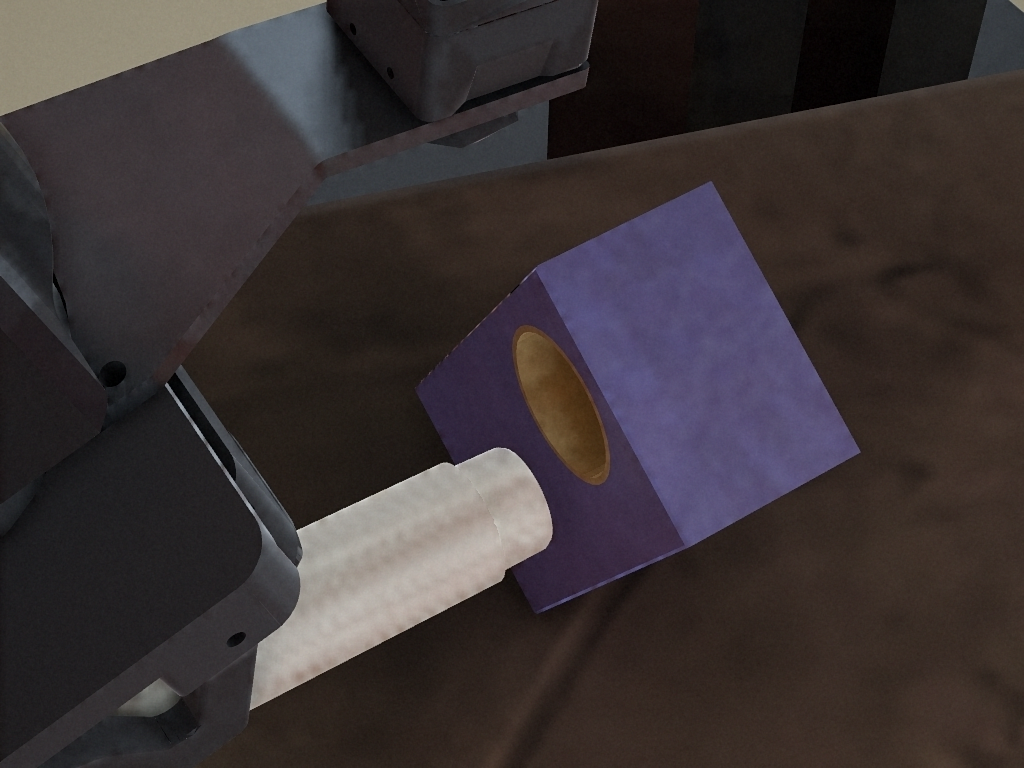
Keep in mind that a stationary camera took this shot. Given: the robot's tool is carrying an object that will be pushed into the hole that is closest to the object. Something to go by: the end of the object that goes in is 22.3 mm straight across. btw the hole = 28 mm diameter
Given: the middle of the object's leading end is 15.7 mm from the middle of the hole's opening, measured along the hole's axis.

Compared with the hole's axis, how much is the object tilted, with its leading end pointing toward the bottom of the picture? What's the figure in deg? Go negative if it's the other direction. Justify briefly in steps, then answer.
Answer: Leading end at (523, 496)
30 mm back along its center line: (369, 572)
If it were straight, that would be at (370, 577)
The difference has a component of 5.4 px toward the top of the picture
At about 6.11 px/mm, that's 5.4 / 6.11 = 0.9 mm
Its back end leans asin(0.9 / 30) = 2° that way, so its leading end points toward the bottom of the picture
Final answer: 2
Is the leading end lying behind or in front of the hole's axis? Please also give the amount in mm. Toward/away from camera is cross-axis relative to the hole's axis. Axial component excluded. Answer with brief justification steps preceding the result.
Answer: Leading end at (523, 496), hole at (560, 405)
Gap along the axis ≈ 15.7 mm
Pushed straight in, it lands at (600, 456)
Its miss has a component of 12.2 px toward the viewer
Scale that way ≈ 2.03 px/mm
Offset = 12.2 / 2.03 = 6.0 mm
Final answer: In front, 6.0 mm
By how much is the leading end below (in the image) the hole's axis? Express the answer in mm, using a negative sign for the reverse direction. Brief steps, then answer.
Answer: Leading end at (523, 496), hole at (560, 405)
Gap along the axis ≈ 15.7 mm
Pushed straight in, it lands at (600, 456)
Its miss has a component of 63.5 px toward the bottom of the picture
Scale that way ≈ 5.8 px/mm
Offset = 63.5 / 5.8 = 10.9 mm
Final answer: 10.9
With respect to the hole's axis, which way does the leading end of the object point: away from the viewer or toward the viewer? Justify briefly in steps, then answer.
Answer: Leading end at (523, 496)
30 mm back along its center line: (369, 572)
If it were straight, that would be at (370, 577)
The difference has a component of 1.7 px toward the viewer
At about 1.47 px/mm, that's 1.7 / 1.47 = 1.2 mm
Its back end leans asin(1.2 / 30) = 2° that way, so its leading end points away from the viewer
Final answer: Away
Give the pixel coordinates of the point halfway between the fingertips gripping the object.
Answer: (174, 688)
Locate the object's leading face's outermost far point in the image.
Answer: (505, 504)
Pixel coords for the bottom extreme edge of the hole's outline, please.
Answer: (597, 477)
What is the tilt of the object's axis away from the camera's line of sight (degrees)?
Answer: 69 deg
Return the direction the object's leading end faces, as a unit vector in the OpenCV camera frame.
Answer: [0.84, -0.39, 0.37]
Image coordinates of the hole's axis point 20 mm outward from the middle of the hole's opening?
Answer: (462, 455)
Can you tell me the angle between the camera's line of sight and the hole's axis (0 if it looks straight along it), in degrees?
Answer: 70 deg
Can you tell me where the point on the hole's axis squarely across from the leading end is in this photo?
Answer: (484, 444)
